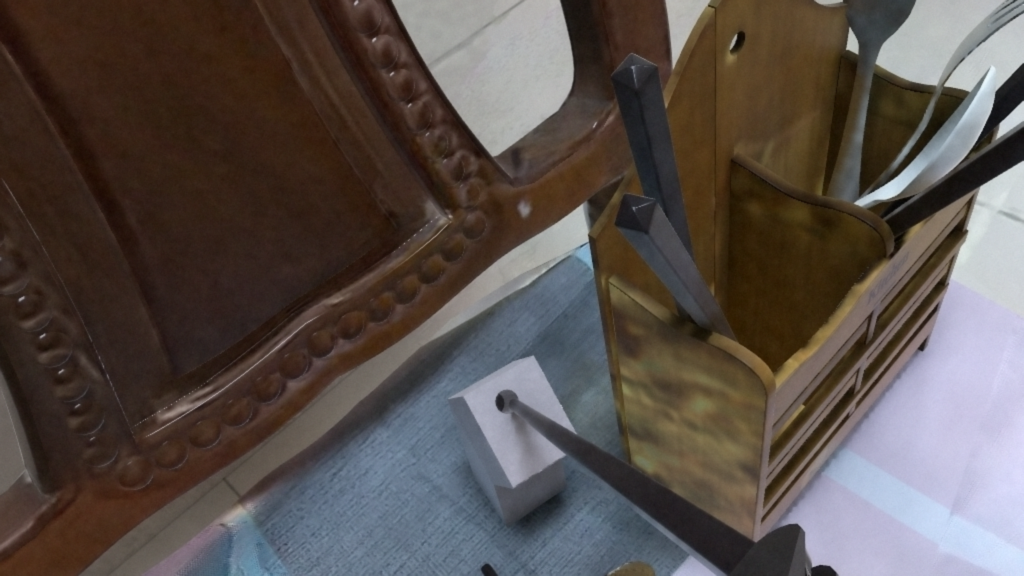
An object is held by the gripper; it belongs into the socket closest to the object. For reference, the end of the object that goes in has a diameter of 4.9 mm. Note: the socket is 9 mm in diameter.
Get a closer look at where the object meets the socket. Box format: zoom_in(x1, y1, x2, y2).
zoom_in(480, 350, 580, 450)
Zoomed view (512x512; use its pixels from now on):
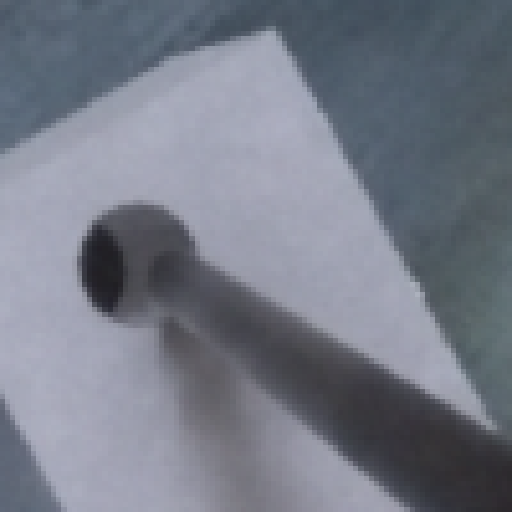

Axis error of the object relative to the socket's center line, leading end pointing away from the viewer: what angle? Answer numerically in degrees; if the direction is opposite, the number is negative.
6

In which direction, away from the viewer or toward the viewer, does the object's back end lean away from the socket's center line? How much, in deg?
Toward, 6°

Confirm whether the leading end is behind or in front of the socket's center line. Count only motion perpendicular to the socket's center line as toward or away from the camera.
Behind

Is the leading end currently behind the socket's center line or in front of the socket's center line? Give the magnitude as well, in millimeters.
Behind, 2 mm

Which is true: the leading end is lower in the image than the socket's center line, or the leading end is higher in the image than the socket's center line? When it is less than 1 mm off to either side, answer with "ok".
Lower

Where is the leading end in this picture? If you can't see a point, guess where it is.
(174, 278)

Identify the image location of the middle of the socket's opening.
(138, 264)

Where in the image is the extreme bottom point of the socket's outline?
(145, 327)

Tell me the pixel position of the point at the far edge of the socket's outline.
(198, 257)

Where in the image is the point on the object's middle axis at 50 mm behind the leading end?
(314, 376)

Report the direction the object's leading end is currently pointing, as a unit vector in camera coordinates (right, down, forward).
[-0.17, 0.01, 0.98]

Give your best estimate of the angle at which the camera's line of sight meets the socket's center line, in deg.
15°

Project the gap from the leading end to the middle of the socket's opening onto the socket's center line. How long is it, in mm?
Hard to tell from nearly end-on: roughly 0 to 21 mm. A look from the side would settle it.

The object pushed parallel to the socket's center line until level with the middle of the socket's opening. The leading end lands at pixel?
(171, 278)
